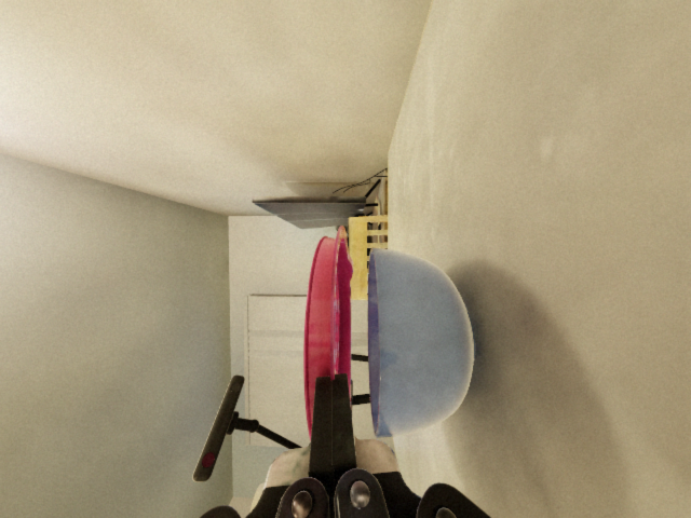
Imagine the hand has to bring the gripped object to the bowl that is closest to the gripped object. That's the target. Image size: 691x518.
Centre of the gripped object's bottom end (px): [353, 329]
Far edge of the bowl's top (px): [367, 330]
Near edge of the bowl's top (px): [378, 330]
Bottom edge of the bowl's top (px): [372, 429]
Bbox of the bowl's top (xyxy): [367, 247, 379, 436]
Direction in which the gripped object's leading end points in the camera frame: [1.00, -0.03, -0.07]
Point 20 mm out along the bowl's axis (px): [348, 329]
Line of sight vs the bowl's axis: 86.7°
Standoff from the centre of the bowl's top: 1.57 cm
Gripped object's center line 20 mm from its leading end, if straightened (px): [329, 329]
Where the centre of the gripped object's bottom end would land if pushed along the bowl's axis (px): [372, 330]
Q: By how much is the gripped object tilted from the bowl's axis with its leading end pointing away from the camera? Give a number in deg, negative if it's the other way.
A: -1.0
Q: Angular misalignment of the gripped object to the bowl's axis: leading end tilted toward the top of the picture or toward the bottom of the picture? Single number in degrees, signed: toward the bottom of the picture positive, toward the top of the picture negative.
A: -1.7
